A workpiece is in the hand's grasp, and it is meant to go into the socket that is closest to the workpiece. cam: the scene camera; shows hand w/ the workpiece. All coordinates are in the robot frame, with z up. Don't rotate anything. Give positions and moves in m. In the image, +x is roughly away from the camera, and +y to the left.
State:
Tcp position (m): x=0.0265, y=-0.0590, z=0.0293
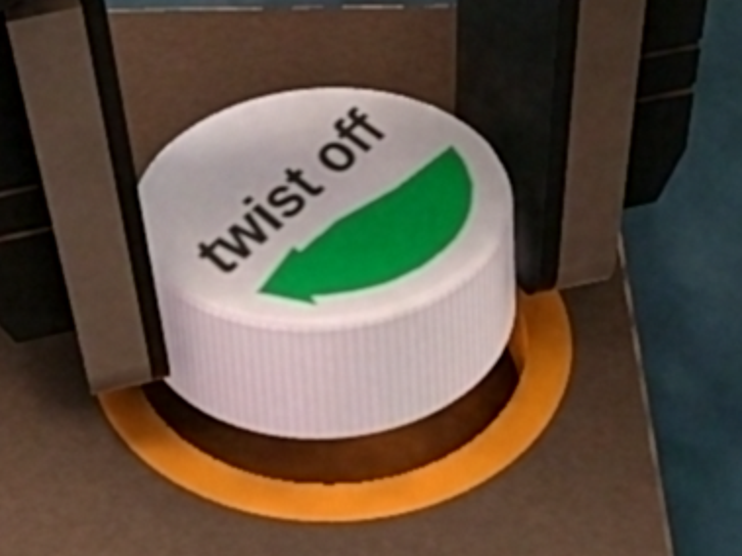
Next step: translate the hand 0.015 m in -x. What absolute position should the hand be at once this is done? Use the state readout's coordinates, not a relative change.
x=0.0115, y=-0.0590, z=0.0293
